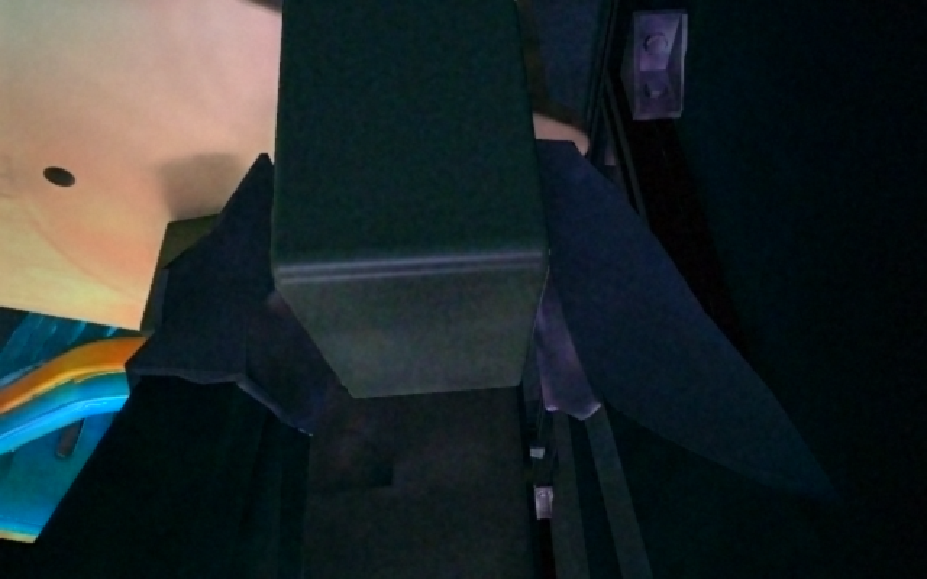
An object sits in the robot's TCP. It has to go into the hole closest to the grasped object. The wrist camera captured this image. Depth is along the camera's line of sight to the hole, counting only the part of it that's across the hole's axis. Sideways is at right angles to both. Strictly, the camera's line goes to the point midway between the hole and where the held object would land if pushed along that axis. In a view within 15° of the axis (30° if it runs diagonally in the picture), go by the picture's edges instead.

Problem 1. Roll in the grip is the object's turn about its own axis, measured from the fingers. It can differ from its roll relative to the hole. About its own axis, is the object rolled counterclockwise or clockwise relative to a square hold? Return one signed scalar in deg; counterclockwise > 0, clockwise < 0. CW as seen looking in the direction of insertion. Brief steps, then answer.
Across its leading end, its midline runs from [353, 268] to [505, 258]
Square in the fingers, that would run from [353, 267] to [505, 259]
So it's rolled about 1° counterclockwise
Answer: 1
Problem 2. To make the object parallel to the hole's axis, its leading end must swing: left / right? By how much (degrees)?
Right, 3°
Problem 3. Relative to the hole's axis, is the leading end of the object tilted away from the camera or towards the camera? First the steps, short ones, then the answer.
Leading end at [429, 263]
30 mm back along its center line: [409, 124]
If it were straight, that would be at [365, 92]
The difference has a component of 44.2 px towards the camera
At about 6.95 px/mm, that's 44.2 / 6.95 = 6.4 mm
Its rear end leans asin(6.4 / 30) = 12° that way, so its leading end points away from the camera
Answer: Away
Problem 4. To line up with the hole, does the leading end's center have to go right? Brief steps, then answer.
Leading end at [429, 263], hole at [336, 389]
Gap along the axis ≈ 36.7 mm
Pushed straight in, it lands at [471, 376]
Its miss has a component of 123.4 px right
Scale that way ≈ 5.38 px/mm
Offset = 123.4 / 5.38 = 22.9 mm
Answer: No
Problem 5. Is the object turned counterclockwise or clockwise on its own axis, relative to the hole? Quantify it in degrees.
0°
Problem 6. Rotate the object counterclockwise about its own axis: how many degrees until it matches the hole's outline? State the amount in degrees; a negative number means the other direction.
0
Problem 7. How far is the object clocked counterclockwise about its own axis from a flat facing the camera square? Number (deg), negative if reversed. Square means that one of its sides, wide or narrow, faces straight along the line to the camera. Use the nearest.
-4
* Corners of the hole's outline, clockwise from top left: [288, 311], [396, 296], [393, 485], [266, 498]
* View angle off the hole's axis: 32°
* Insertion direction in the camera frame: [0.17, 0.54, 0.83]
